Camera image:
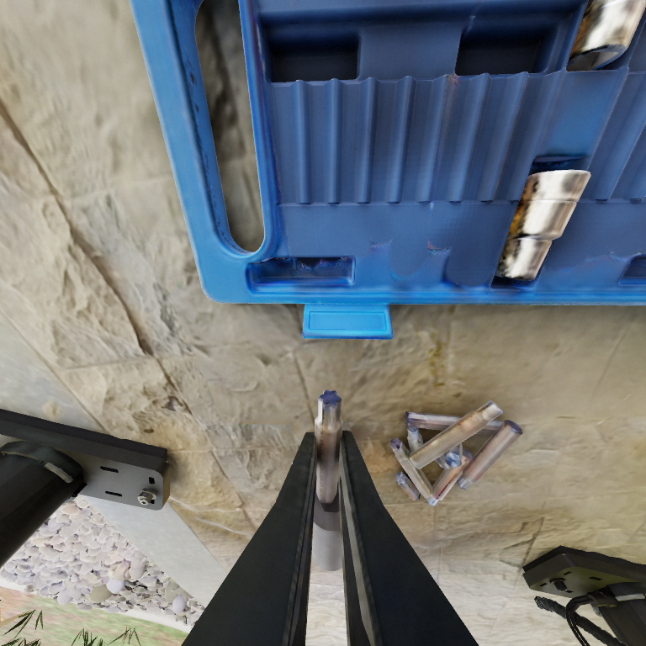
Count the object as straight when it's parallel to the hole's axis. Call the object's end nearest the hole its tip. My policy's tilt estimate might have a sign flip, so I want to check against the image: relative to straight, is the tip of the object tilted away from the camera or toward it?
The tip is tilted away from the camera.
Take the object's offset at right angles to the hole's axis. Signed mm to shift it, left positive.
-2.9 mm
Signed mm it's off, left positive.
2.9 mm
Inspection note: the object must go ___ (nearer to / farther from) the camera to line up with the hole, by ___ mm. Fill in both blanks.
Nearer to, 1.9 mm
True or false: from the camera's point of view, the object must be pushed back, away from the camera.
False
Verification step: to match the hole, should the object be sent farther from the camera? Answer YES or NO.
NO
